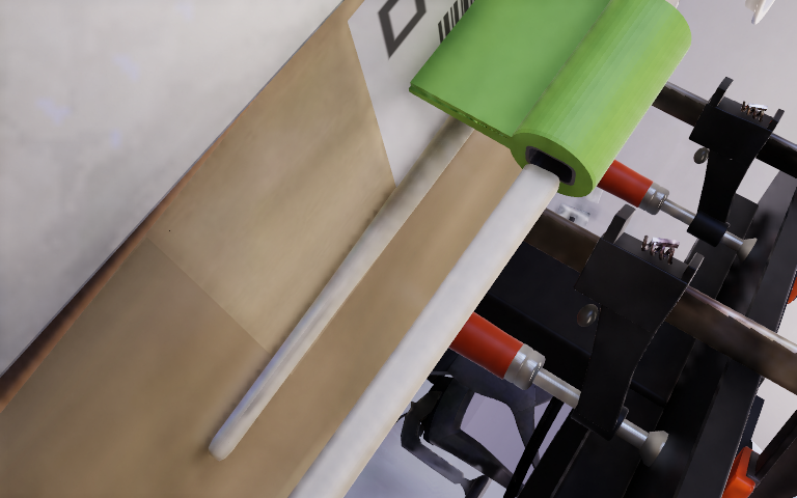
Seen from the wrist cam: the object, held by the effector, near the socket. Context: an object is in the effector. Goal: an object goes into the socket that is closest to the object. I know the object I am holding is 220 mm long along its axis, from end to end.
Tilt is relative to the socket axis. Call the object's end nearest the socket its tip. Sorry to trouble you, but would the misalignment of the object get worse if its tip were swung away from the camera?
Yes

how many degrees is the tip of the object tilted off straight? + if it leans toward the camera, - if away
-12°

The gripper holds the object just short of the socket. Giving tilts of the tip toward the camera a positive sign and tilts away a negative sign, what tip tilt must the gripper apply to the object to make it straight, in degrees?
+12°
